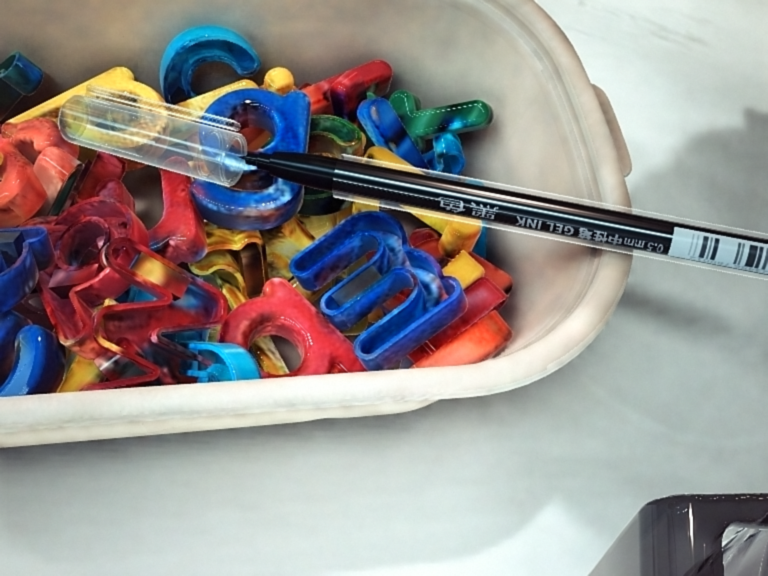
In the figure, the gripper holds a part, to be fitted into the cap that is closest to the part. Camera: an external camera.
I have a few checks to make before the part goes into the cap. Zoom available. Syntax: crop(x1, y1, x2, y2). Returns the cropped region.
crop(190, 10, 440, 260)
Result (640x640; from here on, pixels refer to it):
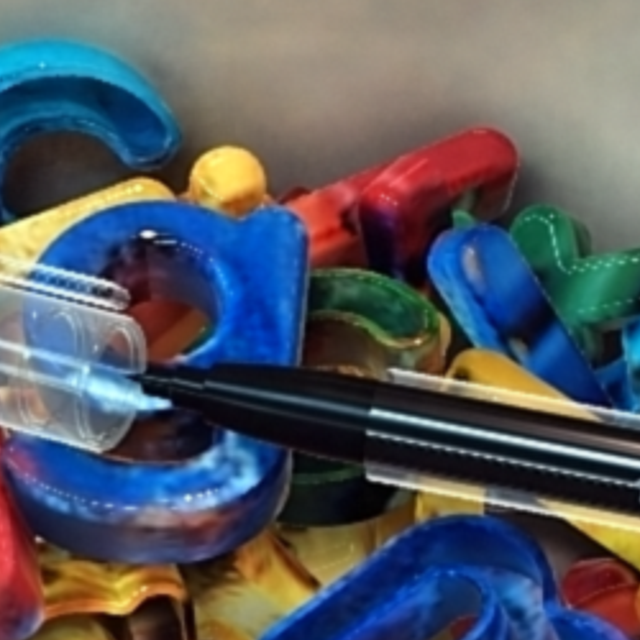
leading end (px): (121, 375)
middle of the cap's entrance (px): (115, 385)
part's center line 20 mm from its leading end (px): (383, 425)
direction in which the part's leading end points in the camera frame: [-0.97, -0.20, 0.13]
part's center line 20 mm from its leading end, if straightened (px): (372, 440)
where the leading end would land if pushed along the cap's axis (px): (104, 370)

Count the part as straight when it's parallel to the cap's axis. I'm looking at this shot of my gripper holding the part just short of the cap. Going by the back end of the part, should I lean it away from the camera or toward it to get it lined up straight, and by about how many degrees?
Toward the camera, 6°

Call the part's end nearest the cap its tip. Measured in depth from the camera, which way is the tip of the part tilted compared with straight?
Toward the camera

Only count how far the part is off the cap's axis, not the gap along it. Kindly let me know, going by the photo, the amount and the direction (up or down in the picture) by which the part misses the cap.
Up, 0.8 mm

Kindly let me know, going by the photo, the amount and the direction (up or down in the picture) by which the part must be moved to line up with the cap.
Down, 0.8 mm

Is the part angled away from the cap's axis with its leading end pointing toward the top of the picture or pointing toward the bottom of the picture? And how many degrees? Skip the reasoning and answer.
down, 4 deg

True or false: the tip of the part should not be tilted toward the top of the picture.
False

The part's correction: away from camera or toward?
Away from the camera.

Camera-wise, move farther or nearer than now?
Farther
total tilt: 7 deg
